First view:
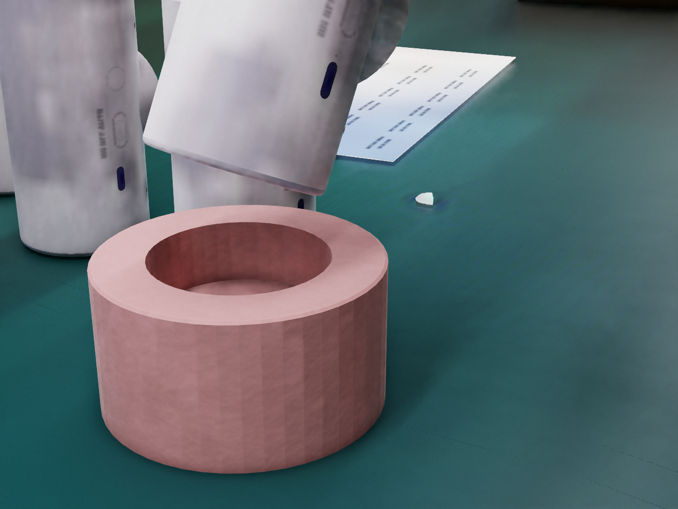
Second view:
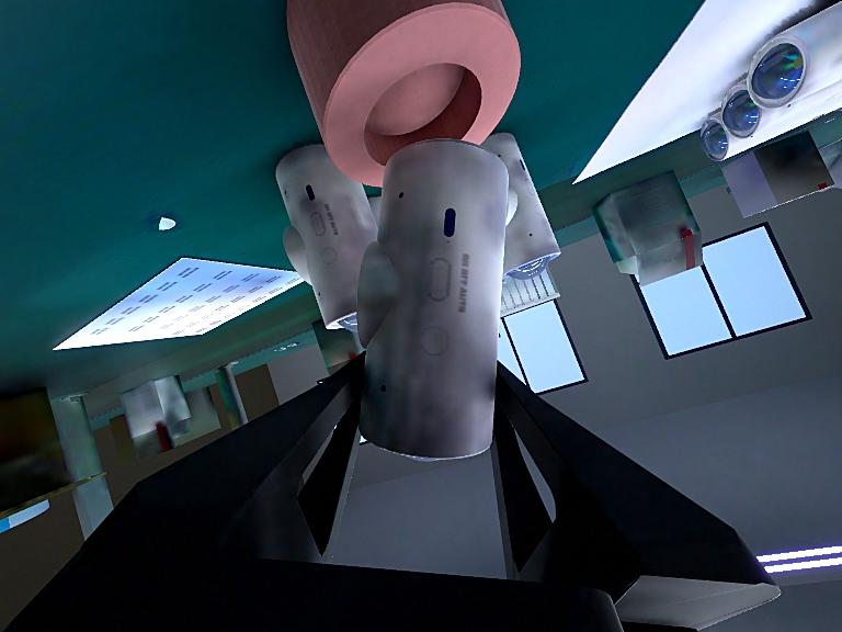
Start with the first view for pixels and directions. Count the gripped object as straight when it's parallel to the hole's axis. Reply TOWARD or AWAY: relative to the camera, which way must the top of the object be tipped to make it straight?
TOWARD

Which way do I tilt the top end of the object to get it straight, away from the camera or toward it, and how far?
Toward the camera, 16.6 degrees

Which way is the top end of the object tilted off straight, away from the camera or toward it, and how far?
Away from the camera, 16.6 degrees

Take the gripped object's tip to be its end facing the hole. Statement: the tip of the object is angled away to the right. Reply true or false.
false

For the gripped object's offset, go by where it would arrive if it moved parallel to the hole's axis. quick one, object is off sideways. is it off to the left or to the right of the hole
to the left
